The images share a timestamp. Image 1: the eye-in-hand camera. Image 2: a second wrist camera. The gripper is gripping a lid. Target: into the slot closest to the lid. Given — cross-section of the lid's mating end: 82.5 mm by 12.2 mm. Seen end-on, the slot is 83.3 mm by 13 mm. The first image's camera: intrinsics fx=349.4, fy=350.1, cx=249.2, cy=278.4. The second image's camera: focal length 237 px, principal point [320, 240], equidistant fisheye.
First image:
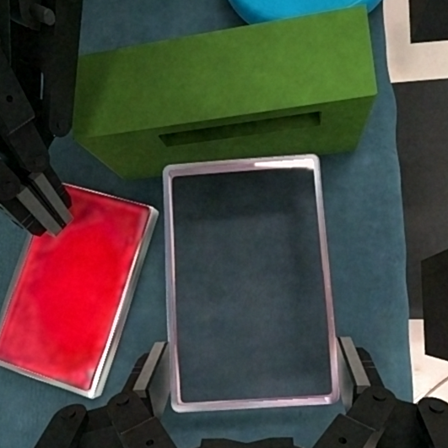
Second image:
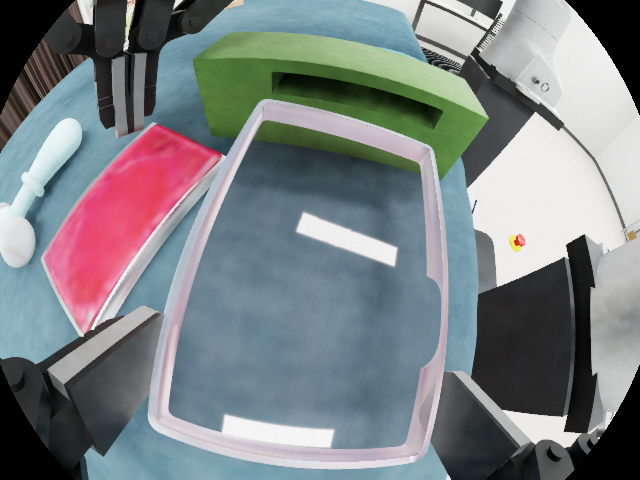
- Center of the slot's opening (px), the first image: [239, 130]
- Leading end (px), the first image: [240, 163]
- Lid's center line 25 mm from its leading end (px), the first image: [243, 208]
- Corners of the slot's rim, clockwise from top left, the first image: [157, 134], [322, 110], [320, 125], [166, 147]
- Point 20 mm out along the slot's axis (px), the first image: [242, 167]
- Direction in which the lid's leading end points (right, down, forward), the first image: [-0.06, -0.99, 0.11]
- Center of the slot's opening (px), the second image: [358, 96]
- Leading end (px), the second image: [348, 126]
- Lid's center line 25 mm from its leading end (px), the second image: [342, 164]
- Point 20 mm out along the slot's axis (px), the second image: [357, 119]
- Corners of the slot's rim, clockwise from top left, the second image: [271, 71], [444, 110], [433, 129], [271, 93]
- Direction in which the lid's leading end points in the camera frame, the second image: [0.17, -0.89, 0.41]
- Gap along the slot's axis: 13.2 mm
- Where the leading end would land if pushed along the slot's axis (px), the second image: [350, 111]
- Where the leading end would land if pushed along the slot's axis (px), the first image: [238, 140]
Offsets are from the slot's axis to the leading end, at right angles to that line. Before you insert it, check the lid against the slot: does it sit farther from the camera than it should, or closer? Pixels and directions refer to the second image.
Farther
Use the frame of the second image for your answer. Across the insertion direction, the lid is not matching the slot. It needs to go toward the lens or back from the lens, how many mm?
Toward the lens, 9.4 mm.
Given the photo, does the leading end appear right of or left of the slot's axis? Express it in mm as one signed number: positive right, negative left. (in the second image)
-3.3
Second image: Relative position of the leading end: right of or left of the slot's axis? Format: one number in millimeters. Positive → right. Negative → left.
-3.3
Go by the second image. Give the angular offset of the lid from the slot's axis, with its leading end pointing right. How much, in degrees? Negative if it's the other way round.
1.1
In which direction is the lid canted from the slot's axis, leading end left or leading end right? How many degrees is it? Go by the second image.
1.1° right
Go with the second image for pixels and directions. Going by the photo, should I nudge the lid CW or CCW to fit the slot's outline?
Nudge it 4.2° CCW.
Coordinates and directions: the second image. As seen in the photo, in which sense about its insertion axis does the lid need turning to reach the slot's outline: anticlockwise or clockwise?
anticlockwise
